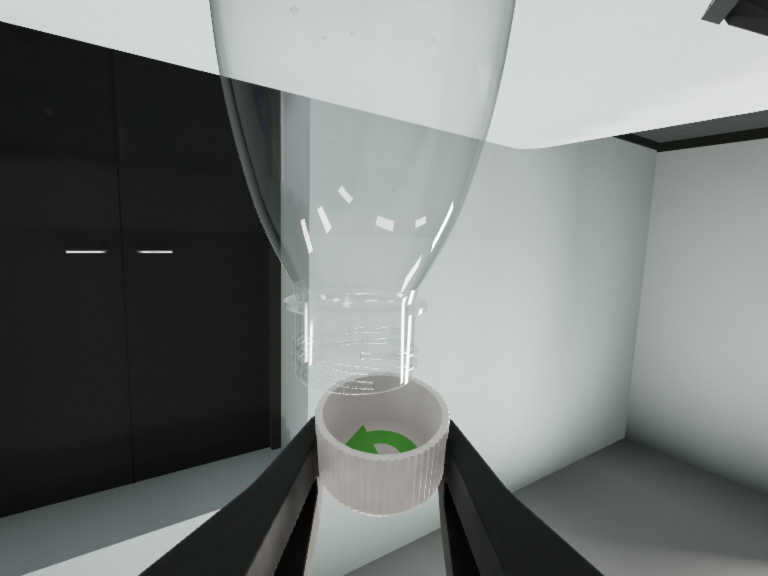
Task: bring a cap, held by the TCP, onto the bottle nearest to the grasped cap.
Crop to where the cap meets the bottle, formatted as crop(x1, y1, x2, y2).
crop(240, 220, 580, 560)
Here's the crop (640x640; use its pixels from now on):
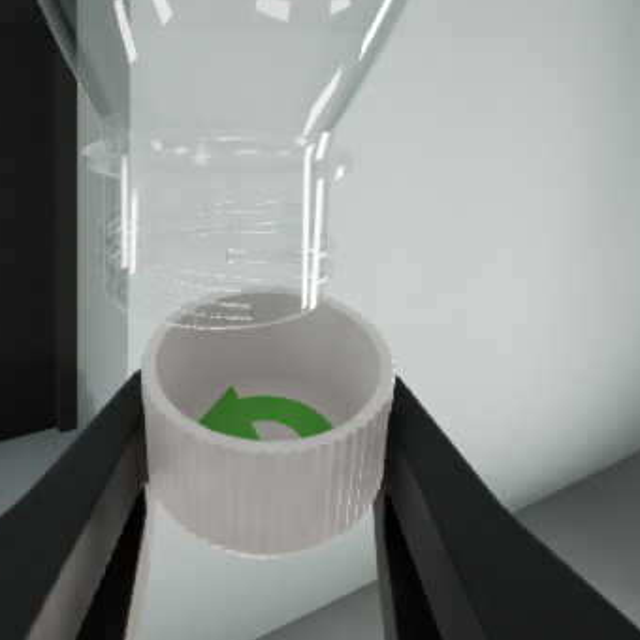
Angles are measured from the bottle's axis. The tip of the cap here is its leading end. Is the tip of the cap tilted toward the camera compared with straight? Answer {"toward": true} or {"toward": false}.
{"toward": true}
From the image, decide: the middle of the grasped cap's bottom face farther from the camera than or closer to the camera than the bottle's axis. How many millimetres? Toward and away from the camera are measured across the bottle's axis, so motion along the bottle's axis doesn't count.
1 mm closer
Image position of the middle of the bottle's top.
(216, 288)
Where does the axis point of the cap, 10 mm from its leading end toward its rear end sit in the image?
(266, 419)
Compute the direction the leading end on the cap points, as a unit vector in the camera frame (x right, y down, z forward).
[0.02, -0.93, -0.37]
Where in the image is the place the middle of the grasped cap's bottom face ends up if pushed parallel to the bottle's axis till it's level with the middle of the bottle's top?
(270, 292)
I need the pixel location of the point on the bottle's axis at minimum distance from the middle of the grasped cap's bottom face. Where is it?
(215, 352)
